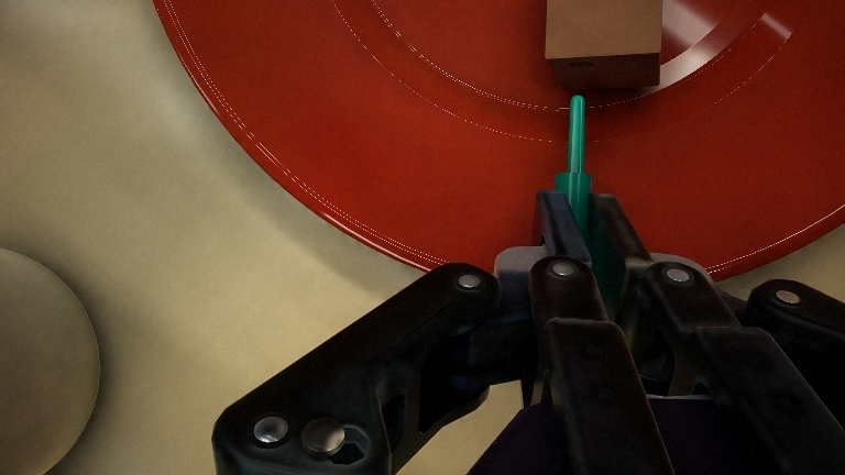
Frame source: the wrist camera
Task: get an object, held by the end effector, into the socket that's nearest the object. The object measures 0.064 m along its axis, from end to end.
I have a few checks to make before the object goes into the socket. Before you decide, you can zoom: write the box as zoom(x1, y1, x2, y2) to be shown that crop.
zoom(490, 0, 710, 220)
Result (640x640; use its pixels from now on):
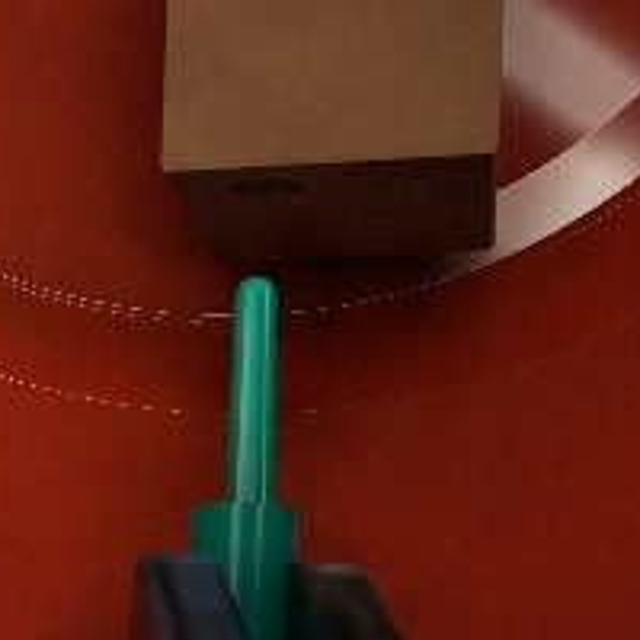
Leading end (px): (256, 279)
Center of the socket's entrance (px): (266, 187)
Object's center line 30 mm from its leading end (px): (247, 600)
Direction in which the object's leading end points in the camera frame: [0.05, -0.99, 0.11]
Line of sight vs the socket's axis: 74°
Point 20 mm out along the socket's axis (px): (257, 400)
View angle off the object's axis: 71°
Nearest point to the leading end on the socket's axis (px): (262, 285)
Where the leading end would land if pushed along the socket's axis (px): (260, 180)
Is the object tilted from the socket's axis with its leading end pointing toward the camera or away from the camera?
Away
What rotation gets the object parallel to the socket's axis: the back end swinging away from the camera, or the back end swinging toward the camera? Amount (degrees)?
Away, 6°
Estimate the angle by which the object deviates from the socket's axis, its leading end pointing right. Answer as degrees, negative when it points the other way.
-1
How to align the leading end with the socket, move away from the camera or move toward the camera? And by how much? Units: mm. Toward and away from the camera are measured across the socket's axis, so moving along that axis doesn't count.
Away, 2.3 mm
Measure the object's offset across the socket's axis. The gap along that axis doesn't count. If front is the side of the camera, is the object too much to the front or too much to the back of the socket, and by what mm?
Too much to the front, 2.3 mm.
